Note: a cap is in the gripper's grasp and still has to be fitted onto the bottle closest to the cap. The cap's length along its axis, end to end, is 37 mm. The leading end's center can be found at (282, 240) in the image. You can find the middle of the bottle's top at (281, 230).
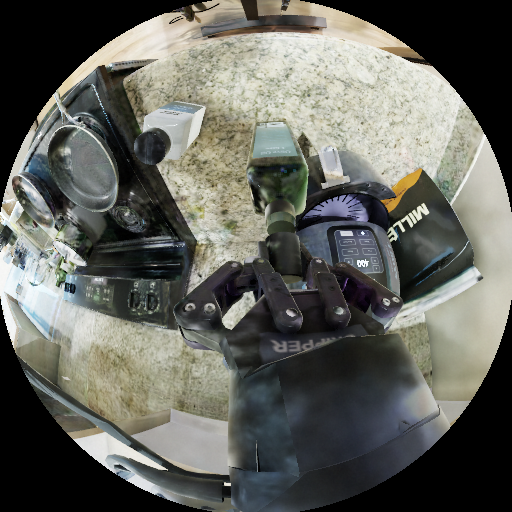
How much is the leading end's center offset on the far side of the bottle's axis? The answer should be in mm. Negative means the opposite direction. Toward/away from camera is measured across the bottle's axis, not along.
-2

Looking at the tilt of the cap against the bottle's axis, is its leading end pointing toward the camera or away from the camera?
Toward

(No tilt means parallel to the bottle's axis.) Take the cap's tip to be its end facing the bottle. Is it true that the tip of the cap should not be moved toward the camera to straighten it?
Yes

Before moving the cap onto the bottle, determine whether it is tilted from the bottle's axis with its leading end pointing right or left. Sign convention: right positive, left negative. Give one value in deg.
-1

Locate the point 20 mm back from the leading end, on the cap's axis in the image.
(283, 260)

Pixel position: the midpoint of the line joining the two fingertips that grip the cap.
(280, 250)

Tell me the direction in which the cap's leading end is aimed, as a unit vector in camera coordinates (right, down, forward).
[0.00, -0.92, 0.38]

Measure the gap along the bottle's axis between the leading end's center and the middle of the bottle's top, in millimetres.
13 mm

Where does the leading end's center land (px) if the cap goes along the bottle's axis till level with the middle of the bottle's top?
(281, 229)

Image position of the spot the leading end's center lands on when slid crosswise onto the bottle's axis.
(282, 241)

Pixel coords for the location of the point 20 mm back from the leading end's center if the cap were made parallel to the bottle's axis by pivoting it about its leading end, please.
(283, 258)
